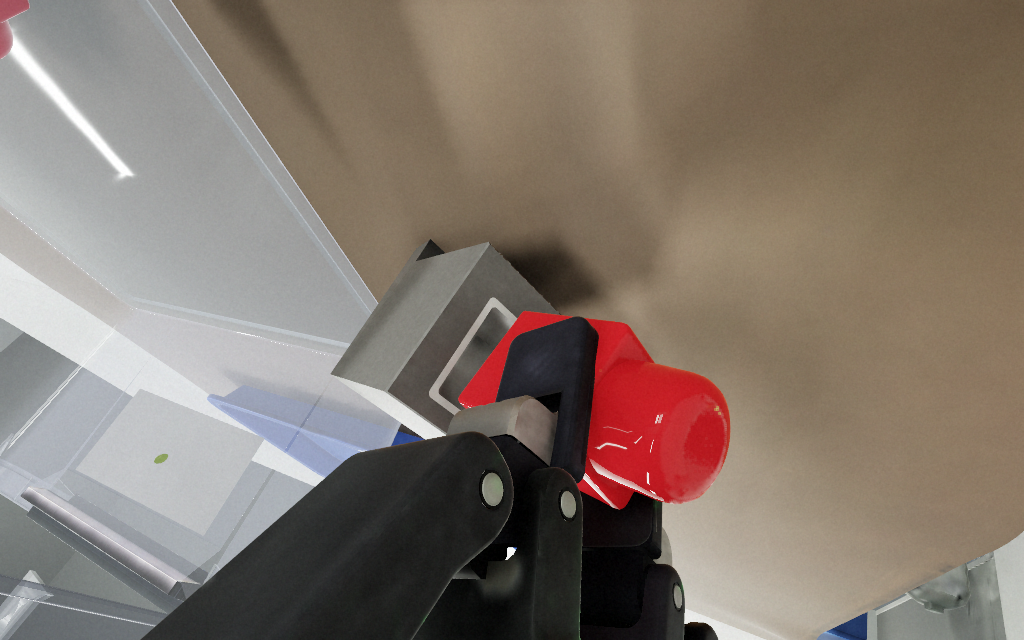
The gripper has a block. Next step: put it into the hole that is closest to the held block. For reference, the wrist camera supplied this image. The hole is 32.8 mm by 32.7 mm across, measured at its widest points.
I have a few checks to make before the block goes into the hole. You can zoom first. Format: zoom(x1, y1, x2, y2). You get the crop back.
zoom(370, 170, 790, 590)
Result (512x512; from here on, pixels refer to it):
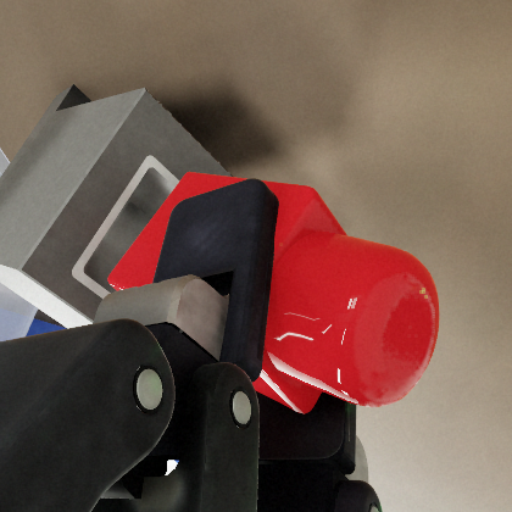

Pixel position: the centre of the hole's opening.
[160, 252]

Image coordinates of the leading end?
[187, 264]

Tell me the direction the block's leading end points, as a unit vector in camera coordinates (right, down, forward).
[-0.60, -0.09, 0.80]

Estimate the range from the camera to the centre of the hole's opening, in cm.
15.9 cm

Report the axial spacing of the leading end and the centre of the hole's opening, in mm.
17.7

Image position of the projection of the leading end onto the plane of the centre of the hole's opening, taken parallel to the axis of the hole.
[147, 257]

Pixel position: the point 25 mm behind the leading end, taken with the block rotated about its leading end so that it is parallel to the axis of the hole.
[260, 277]

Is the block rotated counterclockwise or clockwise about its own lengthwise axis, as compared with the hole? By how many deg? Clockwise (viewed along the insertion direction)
4° clockwise

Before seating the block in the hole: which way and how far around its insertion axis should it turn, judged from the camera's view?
counterclockwise 4°

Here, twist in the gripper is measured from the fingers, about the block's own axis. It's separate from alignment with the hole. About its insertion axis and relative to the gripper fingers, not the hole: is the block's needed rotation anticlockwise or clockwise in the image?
anticlockwise

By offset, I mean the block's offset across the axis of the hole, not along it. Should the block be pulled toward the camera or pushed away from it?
pushed

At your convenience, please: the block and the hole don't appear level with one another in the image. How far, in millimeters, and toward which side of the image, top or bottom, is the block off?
Toward the bottom, 1.8 mm

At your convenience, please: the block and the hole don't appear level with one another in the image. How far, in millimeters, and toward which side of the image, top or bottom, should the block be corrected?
Toward the top, 1.8 mm

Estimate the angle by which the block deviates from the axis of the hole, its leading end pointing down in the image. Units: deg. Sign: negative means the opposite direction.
-5

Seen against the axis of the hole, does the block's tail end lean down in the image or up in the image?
Down
